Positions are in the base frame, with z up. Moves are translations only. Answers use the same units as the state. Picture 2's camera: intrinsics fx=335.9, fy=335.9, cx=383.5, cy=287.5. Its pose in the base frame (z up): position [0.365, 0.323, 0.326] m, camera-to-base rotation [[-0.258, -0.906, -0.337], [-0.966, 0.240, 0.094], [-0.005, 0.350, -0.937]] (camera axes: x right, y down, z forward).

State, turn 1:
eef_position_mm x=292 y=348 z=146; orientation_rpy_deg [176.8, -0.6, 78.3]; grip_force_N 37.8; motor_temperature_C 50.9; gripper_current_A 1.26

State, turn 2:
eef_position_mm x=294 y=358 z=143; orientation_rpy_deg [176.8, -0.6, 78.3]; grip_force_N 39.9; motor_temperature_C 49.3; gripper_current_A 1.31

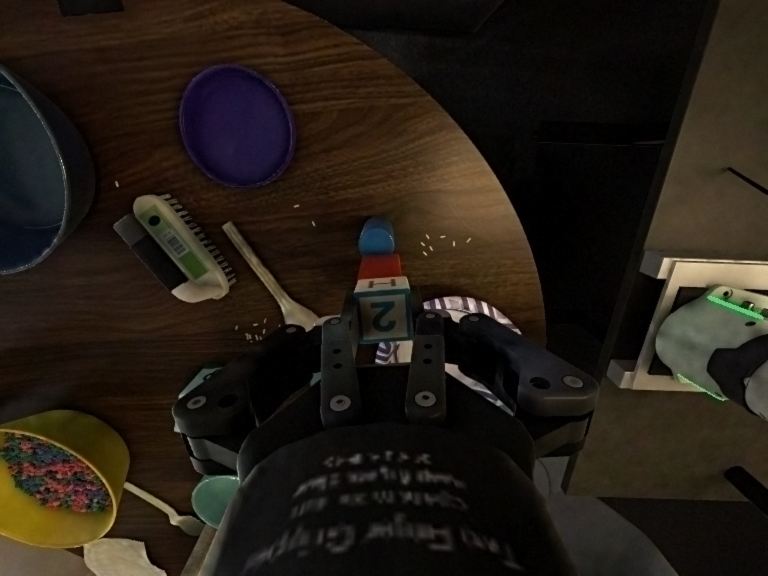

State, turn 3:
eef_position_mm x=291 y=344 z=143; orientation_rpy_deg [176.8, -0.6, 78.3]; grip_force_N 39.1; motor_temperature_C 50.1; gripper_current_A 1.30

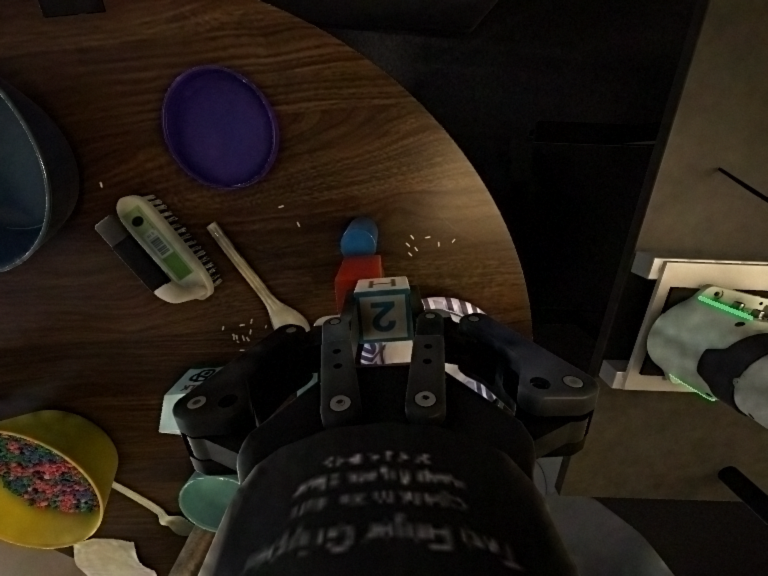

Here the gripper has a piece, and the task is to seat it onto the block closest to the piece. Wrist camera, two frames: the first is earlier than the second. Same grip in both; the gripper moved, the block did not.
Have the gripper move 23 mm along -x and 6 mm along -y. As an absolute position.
x=268 y=338 z=143
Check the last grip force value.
39.1 N
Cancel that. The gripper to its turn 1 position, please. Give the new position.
x=292 y=348 z=146
